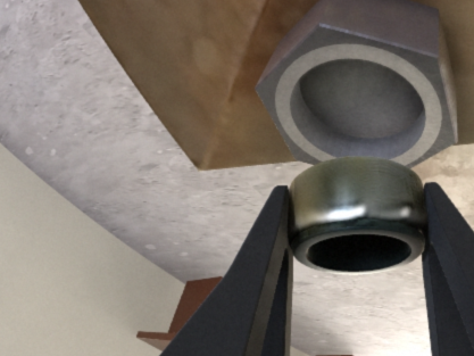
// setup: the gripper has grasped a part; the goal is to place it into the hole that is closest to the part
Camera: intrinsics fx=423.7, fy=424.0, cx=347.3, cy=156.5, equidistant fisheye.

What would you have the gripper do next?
Swing the part's back end 12° to the left and 7° nearer to the camera, pivoting on its leading end. Move the part 4.0 mm to the left and 10.0 mm nearer to the camera. Then guide it straight in.

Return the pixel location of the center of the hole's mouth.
[356, 116]

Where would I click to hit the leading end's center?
[356, 191]

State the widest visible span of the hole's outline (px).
137

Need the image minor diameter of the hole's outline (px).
102

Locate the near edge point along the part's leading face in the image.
[367, 153]

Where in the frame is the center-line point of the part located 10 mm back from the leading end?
[357, 225]

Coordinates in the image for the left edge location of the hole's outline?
[289, 102]

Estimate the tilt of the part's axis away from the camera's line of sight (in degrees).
61

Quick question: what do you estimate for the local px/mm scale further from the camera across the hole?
2.7

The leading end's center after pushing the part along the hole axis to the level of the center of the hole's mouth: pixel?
[365, 143]

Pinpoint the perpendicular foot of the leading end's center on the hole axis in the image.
[345, 163]

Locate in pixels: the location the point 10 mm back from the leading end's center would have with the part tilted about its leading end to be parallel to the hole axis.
[349, 222]
